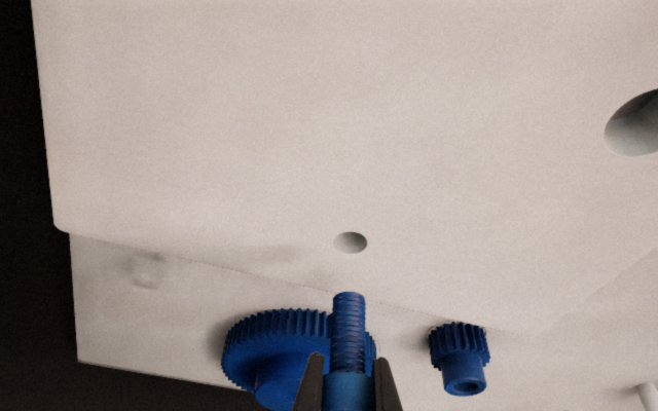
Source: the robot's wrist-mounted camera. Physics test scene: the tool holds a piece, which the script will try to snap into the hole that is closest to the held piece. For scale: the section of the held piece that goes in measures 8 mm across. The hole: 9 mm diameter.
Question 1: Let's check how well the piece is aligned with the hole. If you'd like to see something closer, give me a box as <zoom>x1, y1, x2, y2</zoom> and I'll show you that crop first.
<zoom>190, 111, 490, 411</zoom>
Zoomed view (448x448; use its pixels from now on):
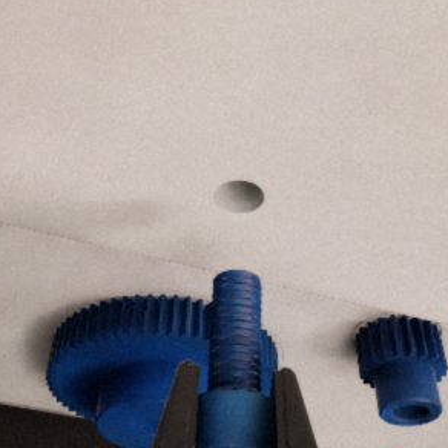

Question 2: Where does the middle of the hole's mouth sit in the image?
(238, 197)

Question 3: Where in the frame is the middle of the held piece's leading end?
(237, 281)

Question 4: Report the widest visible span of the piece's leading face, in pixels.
49

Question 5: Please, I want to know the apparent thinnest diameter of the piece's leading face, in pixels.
24

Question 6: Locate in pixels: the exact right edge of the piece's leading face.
(262, 282)

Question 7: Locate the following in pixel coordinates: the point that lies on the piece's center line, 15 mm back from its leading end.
(234, 370)

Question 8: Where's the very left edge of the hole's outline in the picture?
(213, 197)

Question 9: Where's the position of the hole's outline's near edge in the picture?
(238, 181)

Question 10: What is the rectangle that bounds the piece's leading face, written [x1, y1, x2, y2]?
[212, 269, 261, 293]

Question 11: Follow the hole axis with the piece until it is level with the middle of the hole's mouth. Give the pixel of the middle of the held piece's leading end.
(237, 204)

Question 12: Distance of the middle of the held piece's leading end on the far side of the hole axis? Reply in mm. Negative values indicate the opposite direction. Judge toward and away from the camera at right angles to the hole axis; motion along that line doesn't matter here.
2

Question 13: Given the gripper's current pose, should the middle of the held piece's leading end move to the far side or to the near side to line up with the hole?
near side

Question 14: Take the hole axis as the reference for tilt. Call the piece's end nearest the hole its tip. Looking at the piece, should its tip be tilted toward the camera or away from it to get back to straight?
away
